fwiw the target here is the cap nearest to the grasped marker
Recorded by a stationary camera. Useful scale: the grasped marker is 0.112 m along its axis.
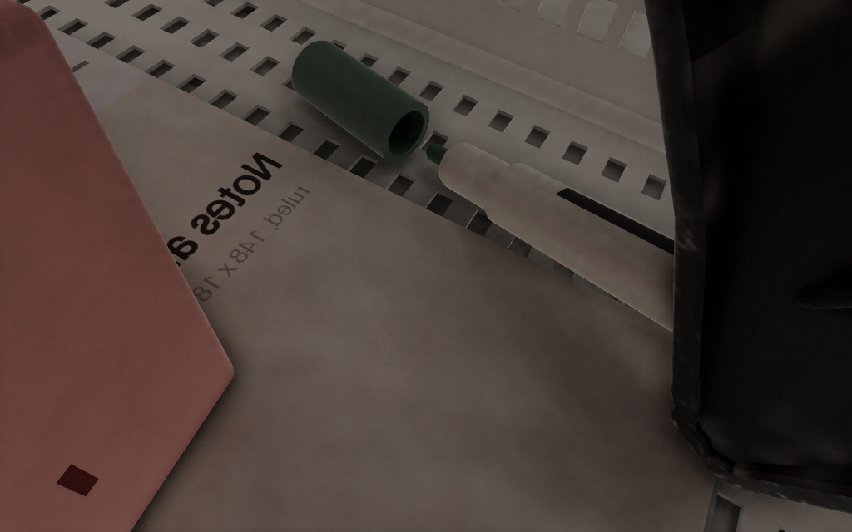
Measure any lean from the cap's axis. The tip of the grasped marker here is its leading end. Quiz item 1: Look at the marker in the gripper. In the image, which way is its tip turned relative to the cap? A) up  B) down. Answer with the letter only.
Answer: B
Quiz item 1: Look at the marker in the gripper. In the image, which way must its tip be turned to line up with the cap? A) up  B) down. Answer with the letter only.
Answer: A
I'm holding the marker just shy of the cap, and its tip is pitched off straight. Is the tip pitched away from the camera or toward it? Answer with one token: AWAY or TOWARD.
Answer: AWAY
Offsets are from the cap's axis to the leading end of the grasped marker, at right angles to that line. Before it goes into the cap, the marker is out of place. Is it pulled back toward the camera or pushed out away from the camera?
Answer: Pushed out
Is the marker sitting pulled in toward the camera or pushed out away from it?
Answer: Pushed out away from the camera, 6.5 mm.
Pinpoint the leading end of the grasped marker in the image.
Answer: (430, 150)
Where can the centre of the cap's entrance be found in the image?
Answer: (406, 133)
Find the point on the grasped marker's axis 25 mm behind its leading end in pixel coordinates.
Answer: (515, 197)
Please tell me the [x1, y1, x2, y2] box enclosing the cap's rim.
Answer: [388, 110, 423, 155]
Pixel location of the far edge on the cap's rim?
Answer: (416, 140)
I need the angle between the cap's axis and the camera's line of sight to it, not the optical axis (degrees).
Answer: 58.0
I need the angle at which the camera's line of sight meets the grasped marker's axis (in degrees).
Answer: 46.3
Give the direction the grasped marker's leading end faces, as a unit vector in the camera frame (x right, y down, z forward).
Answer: [-0.63, -0.48, 0.61]
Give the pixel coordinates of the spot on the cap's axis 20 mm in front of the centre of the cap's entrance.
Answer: (479, 184)
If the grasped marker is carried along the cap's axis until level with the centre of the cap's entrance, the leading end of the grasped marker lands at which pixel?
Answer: (419, 142)
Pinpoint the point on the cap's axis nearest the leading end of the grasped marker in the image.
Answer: (417, 141)
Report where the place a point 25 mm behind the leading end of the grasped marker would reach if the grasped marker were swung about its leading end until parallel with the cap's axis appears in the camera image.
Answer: (521, 214)
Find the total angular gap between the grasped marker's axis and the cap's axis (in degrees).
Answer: 15.5
